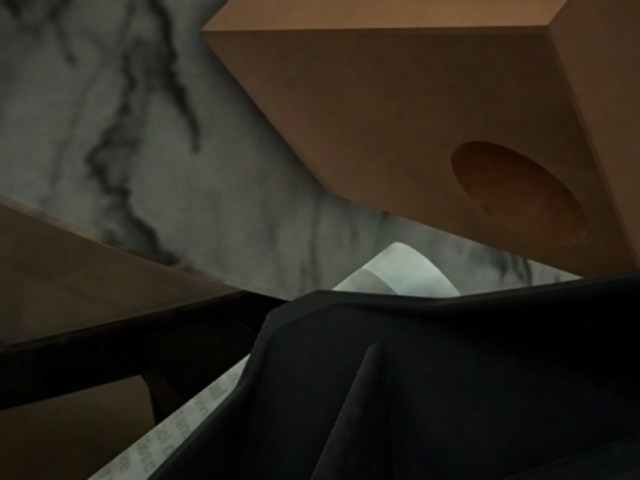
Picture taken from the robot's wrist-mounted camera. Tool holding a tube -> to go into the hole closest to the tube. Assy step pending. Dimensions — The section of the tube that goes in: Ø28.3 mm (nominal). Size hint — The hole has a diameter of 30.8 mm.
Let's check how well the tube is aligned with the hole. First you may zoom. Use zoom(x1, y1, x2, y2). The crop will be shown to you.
zoom(290, 100, 620, 430)
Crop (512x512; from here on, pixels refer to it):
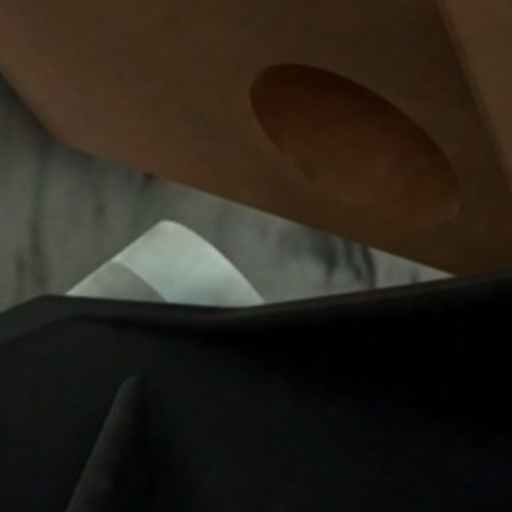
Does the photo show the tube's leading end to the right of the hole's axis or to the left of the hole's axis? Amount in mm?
0.4 mm left
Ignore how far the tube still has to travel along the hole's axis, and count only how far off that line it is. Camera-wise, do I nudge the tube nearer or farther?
nearer
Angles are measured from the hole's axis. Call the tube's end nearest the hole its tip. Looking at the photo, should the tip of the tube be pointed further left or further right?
It should be pointed further left.
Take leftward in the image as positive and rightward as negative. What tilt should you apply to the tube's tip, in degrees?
13°
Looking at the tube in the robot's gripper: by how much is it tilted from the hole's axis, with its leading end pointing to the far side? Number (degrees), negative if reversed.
2
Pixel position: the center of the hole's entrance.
[349, 147]
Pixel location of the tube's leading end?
[225, 306]
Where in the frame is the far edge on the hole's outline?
[320, 185]
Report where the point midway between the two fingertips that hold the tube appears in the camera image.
[66, 393]
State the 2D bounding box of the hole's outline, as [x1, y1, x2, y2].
[250, 63, 461, 225]
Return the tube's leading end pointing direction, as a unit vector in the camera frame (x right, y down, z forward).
[0.79, -0.59, 0.20]
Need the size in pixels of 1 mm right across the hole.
7.9
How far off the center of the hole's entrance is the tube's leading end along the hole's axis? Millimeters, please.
25.2 mm
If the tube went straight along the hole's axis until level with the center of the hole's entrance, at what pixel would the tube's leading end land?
[332, 164]
